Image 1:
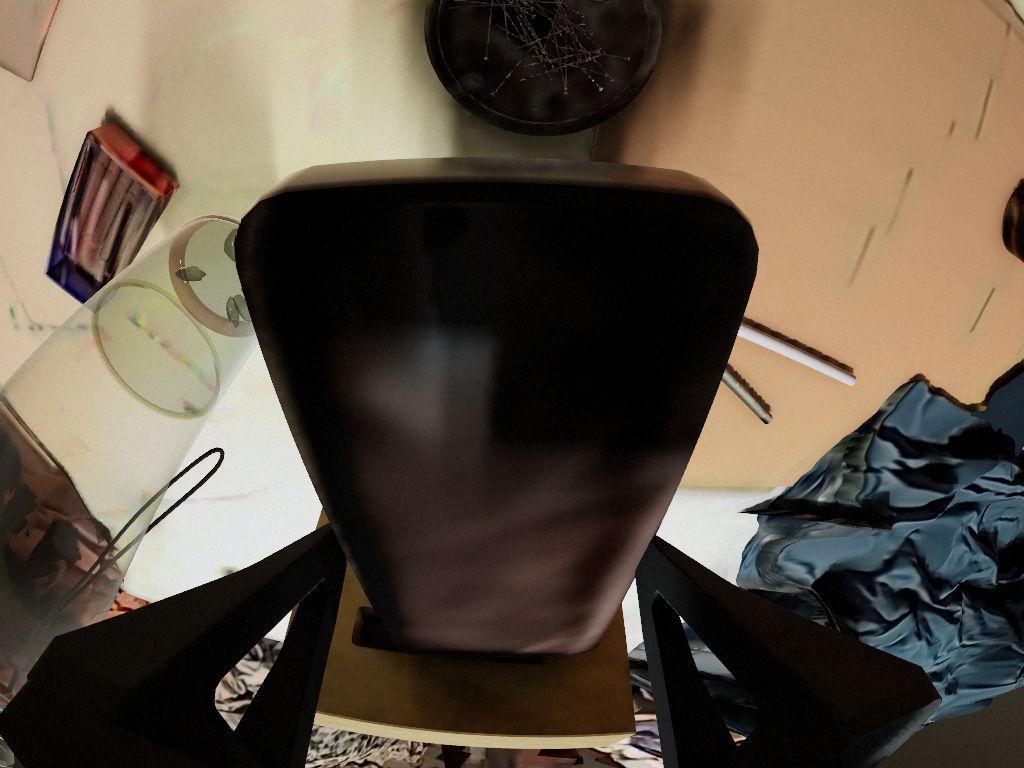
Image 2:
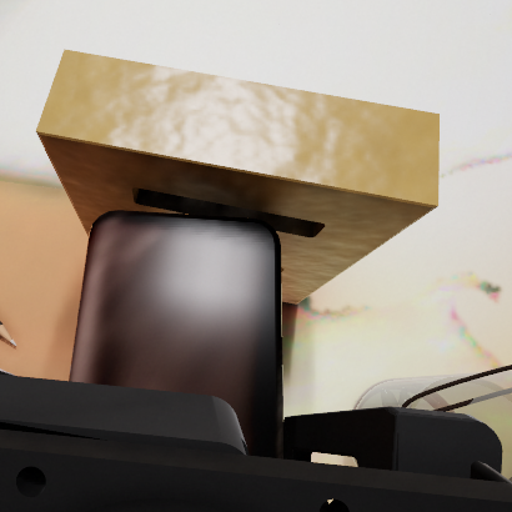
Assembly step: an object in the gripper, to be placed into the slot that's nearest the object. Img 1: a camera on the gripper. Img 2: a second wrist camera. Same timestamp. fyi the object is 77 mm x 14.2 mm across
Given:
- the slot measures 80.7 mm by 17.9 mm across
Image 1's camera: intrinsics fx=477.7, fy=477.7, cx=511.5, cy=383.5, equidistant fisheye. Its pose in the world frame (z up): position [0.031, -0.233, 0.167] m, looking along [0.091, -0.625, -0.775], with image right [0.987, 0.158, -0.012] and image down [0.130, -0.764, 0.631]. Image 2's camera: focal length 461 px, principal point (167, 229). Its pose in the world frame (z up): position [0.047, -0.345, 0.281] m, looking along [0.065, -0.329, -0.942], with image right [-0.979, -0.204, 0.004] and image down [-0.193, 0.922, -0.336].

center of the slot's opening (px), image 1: (453, 638)
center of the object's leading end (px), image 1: (495, 641)
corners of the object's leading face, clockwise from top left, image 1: (413, 621), (577, 624), (580, 655), (410, 653)
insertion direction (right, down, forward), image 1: [-0.16, 0.76, 0.62]
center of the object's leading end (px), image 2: (185, 218)
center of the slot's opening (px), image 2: (225, 213)
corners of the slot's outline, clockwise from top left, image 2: (131, 186), (327, 224), (313, 238), (134, 203)
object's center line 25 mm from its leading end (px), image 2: (181, 276)
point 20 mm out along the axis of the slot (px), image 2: (217, 257)
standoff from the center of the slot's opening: 0.007 m
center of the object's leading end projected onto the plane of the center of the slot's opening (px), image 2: (188, 204)
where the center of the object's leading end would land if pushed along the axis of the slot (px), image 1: (493, 646)

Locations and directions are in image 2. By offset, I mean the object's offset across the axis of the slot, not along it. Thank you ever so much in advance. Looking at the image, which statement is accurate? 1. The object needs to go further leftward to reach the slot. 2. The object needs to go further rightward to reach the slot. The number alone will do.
2

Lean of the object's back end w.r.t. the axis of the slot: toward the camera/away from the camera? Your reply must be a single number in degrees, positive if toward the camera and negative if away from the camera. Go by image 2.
1

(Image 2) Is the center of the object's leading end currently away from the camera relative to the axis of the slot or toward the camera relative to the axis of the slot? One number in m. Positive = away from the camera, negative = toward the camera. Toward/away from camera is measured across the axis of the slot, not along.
-0.002

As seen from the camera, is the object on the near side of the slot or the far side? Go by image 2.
near

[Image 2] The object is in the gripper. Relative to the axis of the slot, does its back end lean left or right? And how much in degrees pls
right, 8 degrees

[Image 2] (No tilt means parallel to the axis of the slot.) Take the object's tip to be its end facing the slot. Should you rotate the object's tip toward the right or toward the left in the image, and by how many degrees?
Toward the right, 8°

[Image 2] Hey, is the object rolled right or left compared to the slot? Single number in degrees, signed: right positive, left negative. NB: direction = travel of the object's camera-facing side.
-1

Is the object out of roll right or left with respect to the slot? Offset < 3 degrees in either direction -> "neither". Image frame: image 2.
neither
